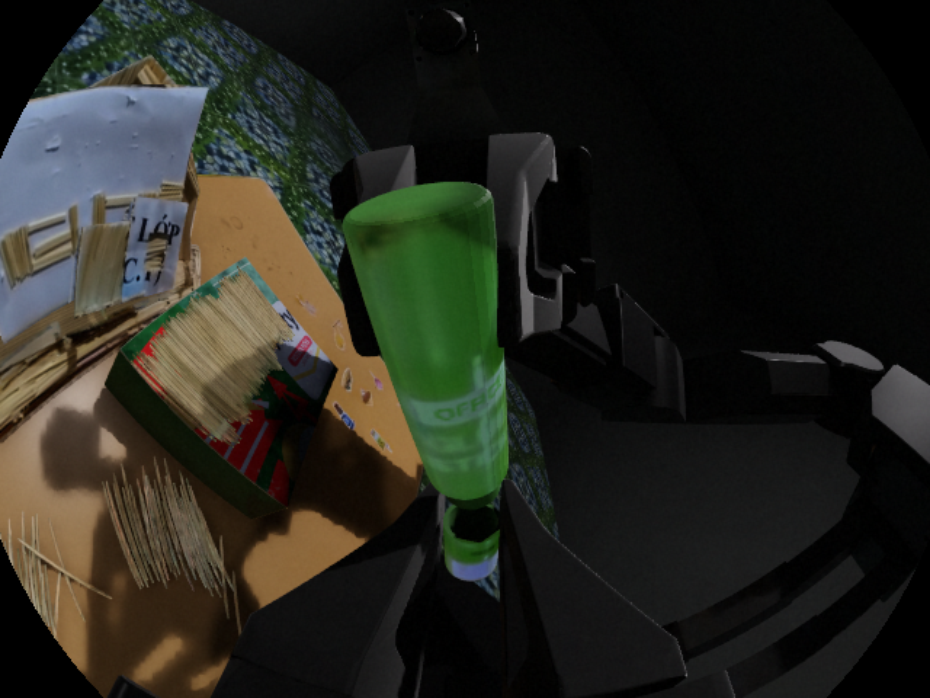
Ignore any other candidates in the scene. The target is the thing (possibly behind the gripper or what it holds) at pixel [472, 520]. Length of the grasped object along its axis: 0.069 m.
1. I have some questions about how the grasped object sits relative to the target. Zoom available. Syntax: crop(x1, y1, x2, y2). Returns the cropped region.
crop(290, 240, 680, 630)
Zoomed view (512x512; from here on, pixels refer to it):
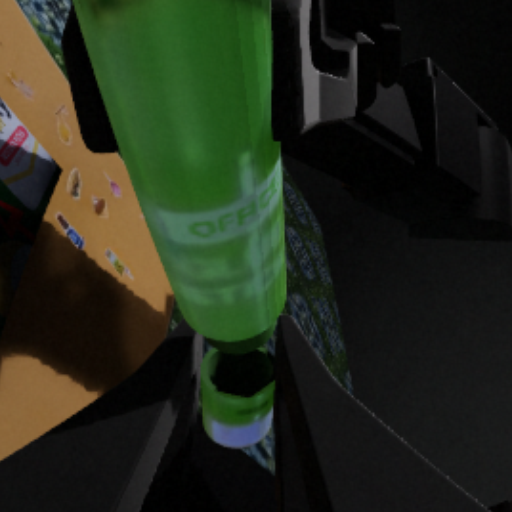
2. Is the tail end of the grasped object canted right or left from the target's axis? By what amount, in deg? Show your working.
Leading end at [238, 320]
50 mm back along its center line: [193, 105]
If it were straight, that would be at [244, 56]
The difference has a component of 43.4 px left
At about 7.84 px/mm, that's 43.4 / 7.84 = 5.5 mm
Its tail end leans asin(5.5 / 50) = 6° that way, so its leading end points right
=> 6° left
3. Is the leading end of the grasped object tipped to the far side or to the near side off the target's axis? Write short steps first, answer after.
If it were straight, the grasped object would be seen about 46° from end-on
It's seen about 28° from end-on
Its tail end leans 46 - 28 = 18° to the near side, so its leading end points to the far side
=> Far side
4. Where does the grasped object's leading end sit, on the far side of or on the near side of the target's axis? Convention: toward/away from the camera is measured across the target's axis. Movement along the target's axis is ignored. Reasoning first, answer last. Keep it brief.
Leading end at [238, 320], target at [239, 368]
Gap along the axis ≈ 25.6 mm
Pushed straight in, it lands at [235, 396]
Its miss has a component of 28.5 px to the near side
Scale that way ≈ 3.22 px/mm
Offset = 28.5 / 3.22 = 8.9 mm
=> Near side
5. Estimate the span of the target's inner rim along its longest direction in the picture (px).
66
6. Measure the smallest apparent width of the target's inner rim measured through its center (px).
49
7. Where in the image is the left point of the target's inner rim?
[206, 367]
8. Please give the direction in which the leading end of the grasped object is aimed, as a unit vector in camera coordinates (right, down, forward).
[0.11, 0.76, 0.64]
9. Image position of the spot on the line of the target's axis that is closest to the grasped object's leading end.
[242, 291]
